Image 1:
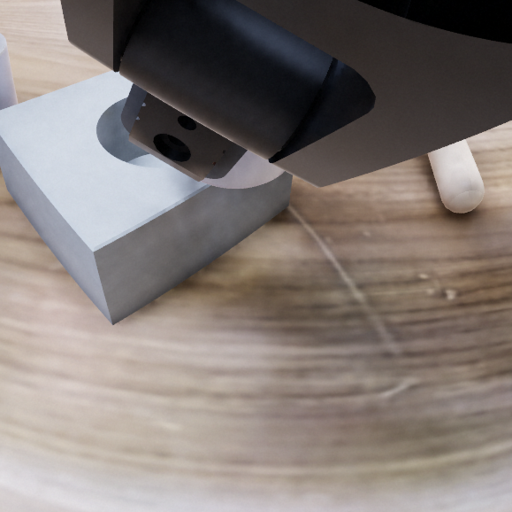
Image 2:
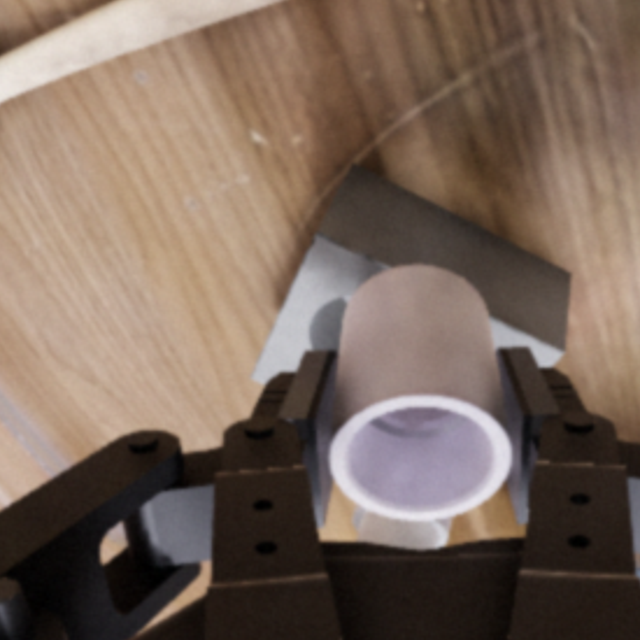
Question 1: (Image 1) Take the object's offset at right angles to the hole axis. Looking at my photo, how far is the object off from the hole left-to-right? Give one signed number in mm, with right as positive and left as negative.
+18.2 mm
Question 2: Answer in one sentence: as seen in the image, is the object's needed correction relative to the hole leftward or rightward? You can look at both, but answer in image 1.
Its needed correction is leftward.
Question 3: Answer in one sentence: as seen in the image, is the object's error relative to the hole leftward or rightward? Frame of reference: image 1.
Its error is rightward.
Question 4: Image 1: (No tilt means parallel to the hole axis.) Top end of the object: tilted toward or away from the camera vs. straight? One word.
toward
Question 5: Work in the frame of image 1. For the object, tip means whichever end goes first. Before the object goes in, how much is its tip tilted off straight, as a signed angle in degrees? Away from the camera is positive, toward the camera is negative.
+16°
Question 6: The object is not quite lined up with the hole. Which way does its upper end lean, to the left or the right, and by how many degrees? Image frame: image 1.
To the right, 3°
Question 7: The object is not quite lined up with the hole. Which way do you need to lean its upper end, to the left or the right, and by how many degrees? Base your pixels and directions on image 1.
To the left, 3°
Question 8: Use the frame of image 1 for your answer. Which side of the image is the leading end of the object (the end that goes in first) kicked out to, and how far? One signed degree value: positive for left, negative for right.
3°
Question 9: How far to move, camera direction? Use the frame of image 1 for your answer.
24.2 mm away from the camera.
